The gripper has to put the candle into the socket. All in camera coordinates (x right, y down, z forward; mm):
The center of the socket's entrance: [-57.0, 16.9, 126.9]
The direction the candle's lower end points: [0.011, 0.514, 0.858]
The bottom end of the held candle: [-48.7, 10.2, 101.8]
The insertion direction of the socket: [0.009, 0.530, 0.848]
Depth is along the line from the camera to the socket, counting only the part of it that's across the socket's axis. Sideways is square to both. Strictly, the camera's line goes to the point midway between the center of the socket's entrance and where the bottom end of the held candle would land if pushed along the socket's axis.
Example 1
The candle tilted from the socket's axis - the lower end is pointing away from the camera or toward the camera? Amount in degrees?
Away, 1°

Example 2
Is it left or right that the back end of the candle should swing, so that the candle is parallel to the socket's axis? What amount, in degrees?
Right, 1°

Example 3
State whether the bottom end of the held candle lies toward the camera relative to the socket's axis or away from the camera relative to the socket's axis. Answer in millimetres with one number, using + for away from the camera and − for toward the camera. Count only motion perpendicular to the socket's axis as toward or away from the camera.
-11
